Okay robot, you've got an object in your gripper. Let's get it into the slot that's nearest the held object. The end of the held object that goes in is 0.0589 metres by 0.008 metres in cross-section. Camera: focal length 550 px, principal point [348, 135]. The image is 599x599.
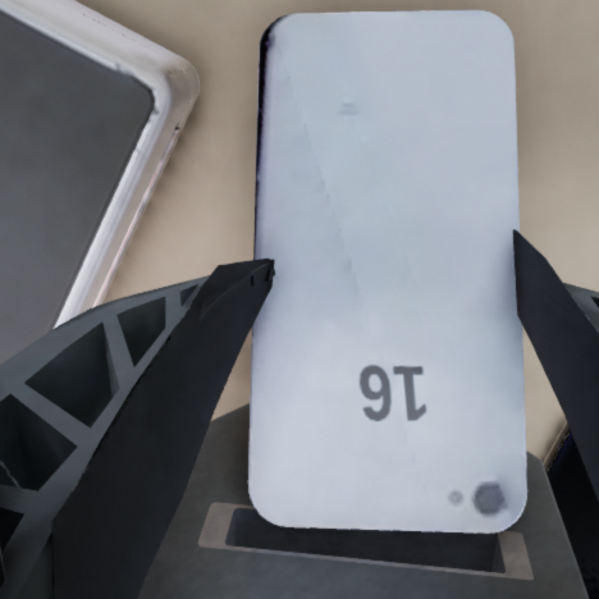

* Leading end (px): [385, 521]
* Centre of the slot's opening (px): [364, 539]
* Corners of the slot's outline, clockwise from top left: [234, 507], [497, 533], [506, 573], [223, 545]
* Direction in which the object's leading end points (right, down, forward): [0.00, 0.99, -0.11]
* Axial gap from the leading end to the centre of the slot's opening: 6 mm
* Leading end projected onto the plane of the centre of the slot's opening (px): [383, 541]
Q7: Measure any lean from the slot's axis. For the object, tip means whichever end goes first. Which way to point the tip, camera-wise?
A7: Away from the camera.
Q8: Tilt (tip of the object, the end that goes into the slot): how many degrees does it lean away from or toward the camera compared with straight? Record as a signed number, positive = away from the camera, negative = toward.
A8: -21°
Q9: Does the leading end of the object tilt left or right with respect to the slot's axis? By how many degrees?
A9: 6° right
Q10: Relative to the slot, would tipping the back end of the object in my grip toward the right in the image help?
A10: Yes
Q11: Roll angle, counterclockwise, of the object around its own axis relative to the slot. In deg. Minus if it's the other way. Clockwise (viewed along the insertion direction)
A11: 0
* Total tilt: 22°
